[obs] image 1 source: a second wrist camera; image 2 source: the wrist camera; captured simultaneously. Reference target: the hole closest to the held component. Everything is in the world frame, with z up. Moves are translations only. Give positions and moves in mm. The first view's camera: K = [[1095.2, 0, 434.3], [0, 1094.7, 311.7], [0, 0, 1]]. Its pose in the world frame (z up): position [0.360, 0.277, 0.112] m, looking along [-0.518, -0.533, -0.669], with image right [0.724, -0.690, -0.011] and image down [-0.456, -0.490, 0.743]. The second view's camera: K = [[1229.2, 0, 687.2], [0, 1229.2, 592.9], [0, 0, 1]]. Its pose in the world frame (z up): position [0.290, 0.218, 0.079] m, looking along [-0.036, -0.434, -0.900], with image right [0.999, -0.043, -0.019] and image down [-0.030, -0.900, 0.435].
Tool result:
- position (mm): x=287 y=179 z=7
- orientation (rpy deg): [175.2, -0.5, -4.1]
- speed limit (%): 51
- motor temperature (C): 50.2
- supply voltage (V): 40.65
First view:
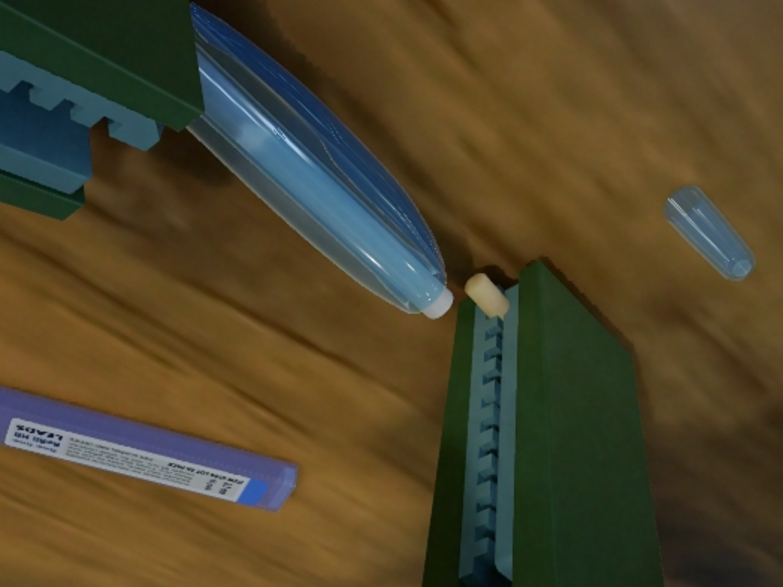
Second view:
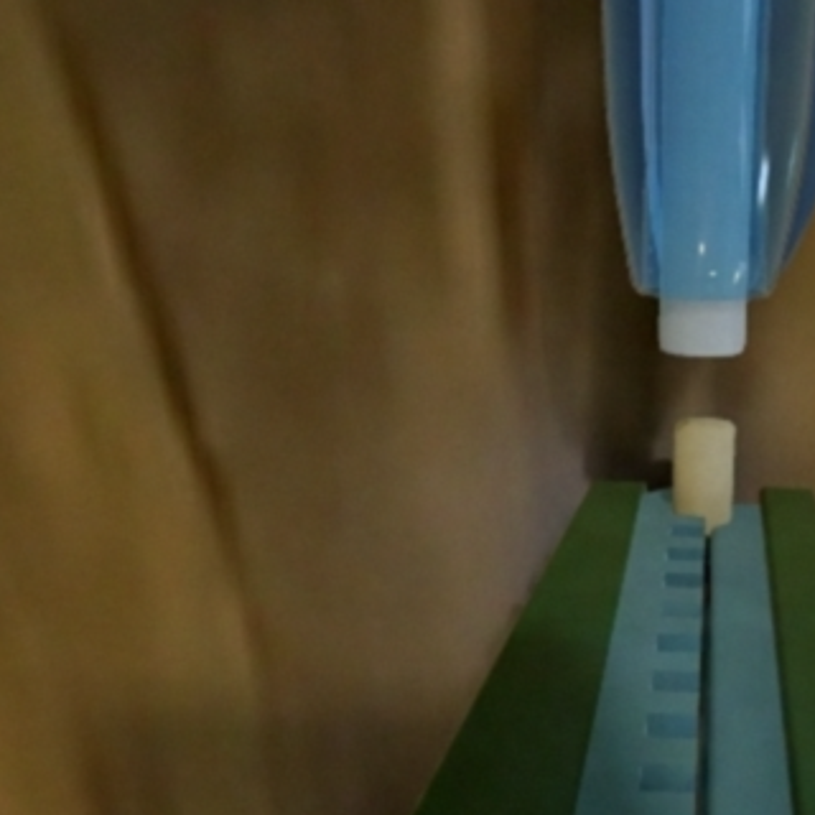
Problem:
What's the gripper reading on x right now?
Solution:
287 mm

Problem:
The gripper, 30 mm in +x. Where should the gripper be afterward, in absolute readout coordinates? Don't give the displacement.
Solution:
x=317 y=179 z=7

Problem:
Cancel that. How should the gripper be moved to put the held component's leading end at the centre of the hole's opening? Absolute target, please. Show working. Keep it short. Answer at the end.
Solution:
Now at x=287 y=179 z=7
Move by x=0 y=7 z=9
x: 287 + 0 = 287
y: 179 + 7 = 186
z: 7 + 9 = 16
So: x=287 y=186 z=16
